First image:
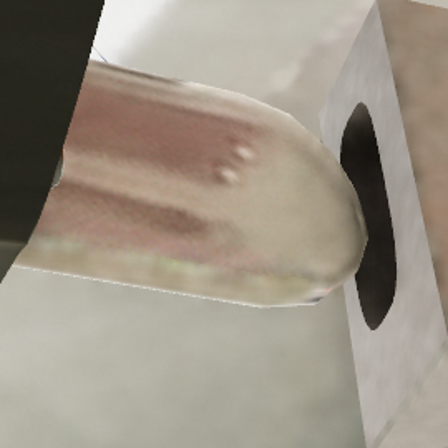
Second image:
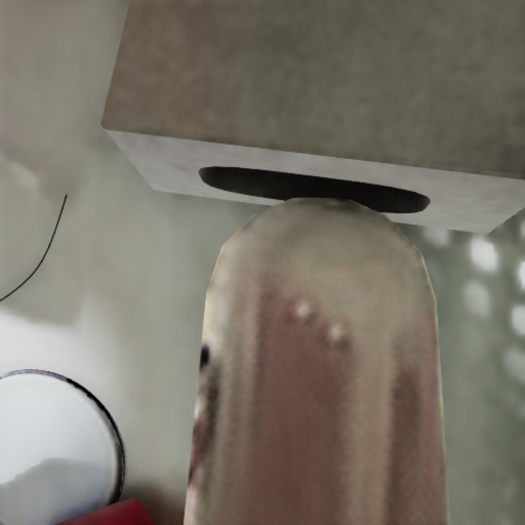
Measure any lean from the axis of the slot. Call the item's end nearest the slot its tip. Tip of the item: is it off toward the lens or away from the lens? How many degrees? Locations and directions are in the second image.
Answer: Away from the lens, 9°

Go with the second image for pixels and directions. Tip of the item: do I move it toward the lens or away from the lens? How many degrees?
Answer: Toward the lens, 9°

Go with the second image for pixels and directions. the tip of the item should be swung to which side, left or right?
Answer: right

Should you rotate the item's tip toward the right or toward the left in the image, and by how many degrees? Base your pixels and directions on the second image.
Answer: Toward the right, 6°

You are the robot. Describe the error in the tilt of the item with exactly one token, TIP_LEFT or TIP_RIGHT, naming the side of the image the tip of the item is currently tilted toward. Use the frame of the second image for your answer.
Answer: TIP_LEFT

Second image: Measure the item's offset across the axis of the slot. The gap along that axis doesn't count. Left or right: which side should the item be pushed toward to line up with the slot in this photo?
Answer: left

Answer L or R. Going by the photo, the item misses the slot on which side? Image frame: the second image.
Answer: R

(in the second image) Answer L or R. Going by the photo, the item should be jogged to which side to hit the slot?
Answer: L
